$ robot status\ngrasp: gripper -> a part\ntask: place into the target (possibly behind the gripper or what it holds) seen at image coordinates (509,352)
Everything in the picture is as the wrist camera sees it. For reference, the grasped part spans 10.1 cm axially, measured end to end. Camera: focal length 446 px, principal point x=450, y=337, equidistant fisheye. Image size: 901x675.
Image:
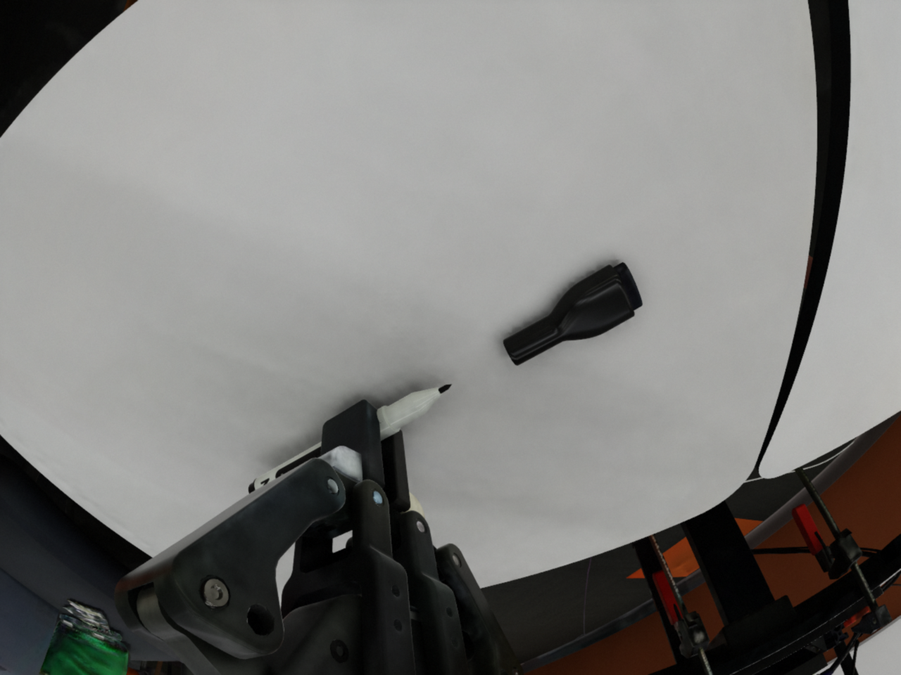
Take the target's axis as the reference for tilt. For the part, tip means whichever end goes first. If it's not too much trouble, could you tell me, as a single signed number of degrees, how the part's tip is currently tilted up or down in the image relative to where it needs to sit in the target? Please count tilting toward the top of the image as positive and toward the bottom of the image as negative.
+2°
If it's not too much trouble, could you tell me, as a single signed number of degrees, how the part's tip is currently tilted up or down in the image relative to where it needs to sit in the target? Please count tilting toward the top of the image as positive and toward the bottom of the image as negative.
+2°
